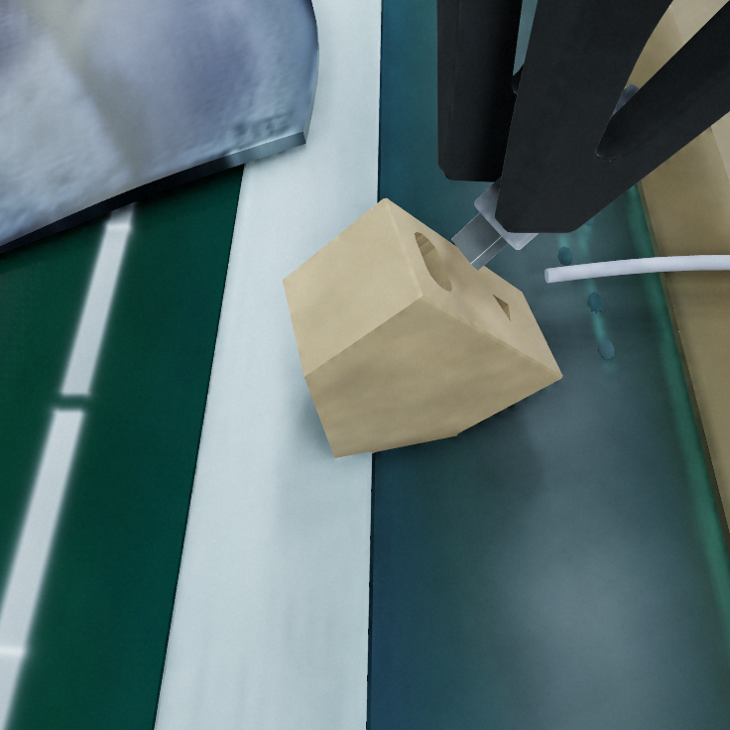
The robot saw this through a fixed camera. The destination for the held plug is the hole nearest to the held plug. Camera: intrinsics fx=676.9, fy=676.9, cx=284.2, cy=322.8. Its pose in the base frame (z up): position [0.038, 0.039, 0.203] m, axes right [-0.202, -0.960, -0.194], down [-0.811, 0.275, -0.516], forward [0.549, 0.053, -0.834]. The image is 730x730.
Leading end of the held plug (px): (464, 254)
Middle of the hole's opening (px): (433, 261)
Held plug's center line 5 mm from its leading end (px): (487, 233)
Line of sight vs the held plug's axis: 84 deg
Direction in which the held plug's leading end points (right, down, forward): [-0.66, 0.66, 0.36]
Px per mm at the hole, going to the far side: 1.8
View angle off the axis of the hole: 72 deg
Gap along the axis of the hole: 6 mm
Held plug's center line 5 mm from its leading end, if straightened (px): (489, 237)
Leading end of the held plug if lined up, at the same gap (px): (460, 242)
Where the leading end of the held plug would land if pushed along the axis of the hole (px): (437, 273)

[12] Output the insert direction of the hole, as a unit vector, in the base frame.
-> [0.00, 0.83, -0.56]

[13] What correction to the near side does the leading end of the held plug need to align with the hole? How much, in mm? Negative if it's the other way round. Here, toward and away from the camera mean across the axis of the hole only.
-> -2

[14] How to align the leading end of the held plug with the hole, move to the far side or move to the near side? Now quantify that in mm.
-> 2 mm to the far side

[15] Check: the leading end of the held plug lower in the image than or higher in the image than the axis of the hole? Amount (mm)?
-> 2 mm lower

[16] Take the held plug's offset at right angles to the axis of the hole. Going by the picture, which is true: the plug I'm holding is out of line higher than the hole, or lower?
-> lower

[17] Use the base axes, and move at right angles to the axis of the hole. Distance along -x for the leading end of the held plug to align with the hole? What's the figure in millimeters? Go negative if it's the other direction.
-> -3

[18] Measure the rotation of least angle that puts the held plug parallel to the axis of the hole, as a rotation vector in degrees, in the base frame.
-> [-3, -7, -10]

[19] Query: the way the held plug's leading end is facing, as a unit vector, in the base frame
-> [-0.20, 0.84, -0.51]

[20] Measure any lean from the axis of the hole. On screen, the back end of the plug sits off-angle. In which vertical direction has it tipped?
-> Up

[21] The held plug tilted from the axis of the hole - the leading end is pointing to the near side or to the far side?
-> Near side

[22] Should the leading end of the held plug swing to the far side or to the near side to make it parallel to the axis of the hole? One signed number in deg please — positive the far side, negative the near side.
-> 9
